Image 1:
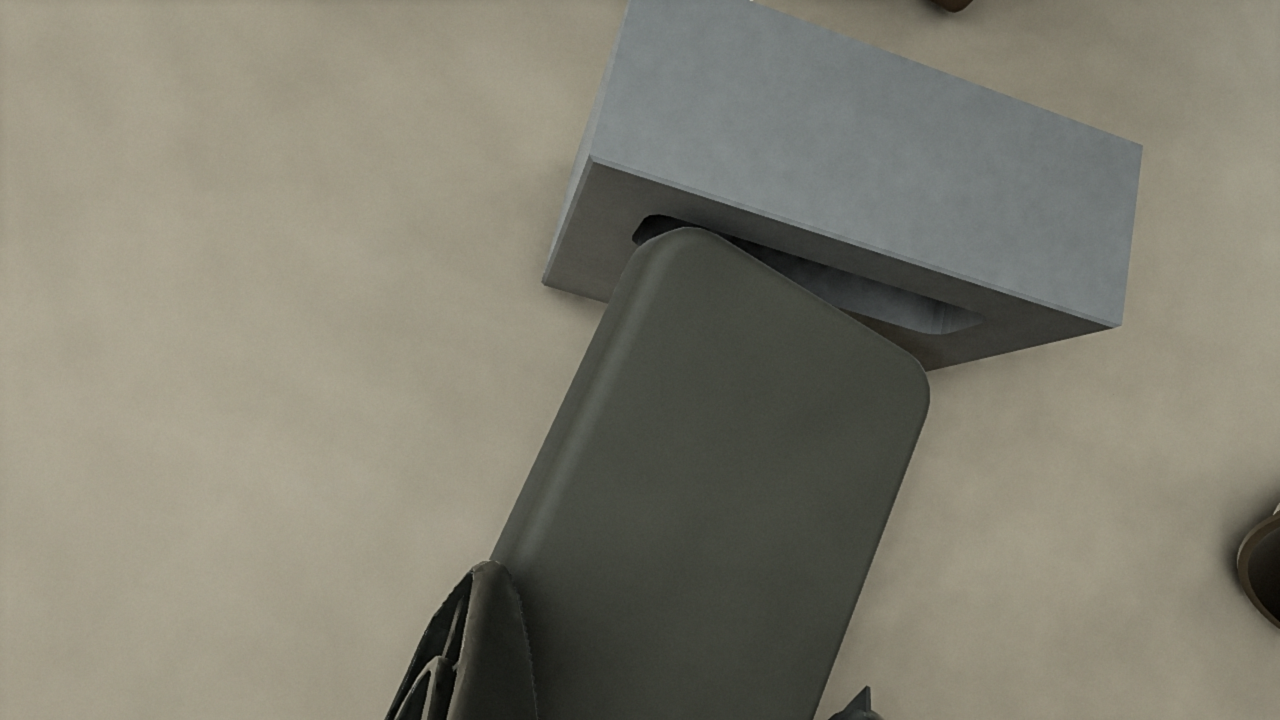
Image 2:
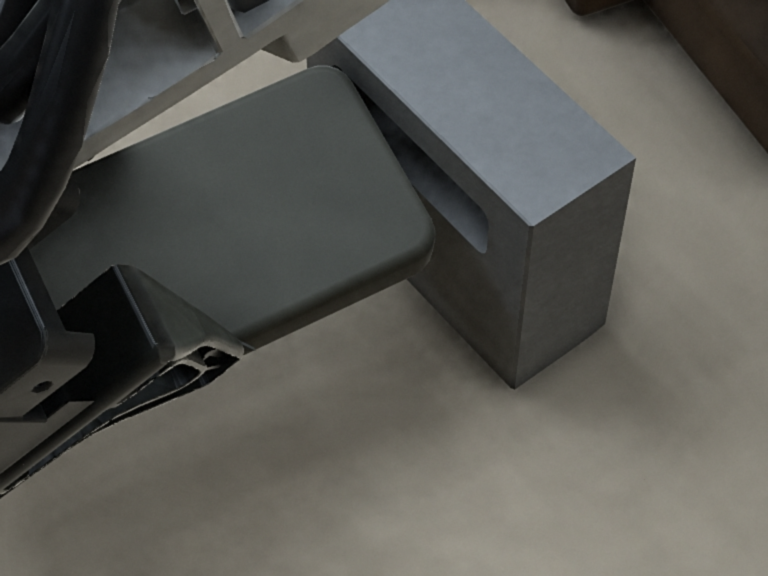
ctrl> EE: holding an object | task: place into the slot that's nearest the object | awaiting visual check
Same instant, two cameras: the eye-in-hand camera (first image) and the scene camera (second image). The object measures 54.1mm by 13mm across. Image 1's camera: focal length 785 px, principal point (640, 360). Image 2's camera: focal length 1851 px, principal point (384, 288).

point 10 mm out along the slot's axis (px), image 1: (795, 338)
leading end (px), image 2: (390, 157)
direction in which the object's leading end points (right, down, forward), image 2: [0.88, -0.41, 0.22]
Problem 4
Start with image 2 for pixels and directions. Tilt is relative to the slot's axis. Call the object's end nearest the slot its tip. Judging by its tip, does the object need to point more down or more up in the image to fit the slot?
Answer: up
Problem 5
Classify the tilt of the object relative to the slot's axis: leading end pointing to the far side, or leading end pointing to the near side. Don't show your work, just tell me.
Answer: near side
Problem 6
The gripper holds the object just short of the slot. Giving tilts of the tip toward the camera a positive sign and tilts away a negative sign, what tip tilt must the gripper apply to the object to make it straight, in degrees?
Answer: -8°
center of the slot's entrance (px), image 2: (407, 157)
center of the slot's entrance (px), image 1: (807, 279)
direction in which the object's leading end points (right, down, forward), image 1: [0.41, -0.90, 0.18]
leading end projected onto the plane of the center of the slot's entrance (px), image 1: (805, 274)
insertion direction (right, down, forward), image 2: [0.79, -0.51, 0.34]
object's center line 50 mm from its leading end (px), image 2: (194, 246)
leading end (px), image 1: (800, 297)
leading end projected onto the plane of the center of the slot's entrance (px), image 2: (404, 148)
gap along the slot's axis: 3.9 mm
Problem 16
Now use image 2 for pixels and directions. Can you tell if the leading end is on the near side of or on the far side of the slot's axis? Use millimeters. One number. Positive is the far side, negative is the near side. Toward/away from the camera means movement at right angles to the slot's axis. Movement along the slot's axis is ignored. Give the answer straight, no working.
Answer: -1.0
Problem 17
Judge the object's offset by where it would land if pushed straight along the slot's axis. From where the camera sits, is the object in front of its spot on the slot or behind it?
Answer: in front
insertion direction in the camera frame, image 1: [0.23, -0.95, 0.19]
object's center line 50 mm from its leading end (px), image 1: (674, 598)
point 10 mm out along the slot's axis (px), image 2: (373, 179)
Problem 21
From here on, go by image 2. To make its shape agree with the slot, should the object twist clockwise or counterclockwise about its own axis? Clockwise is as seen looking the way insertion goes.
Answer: counterclockwise
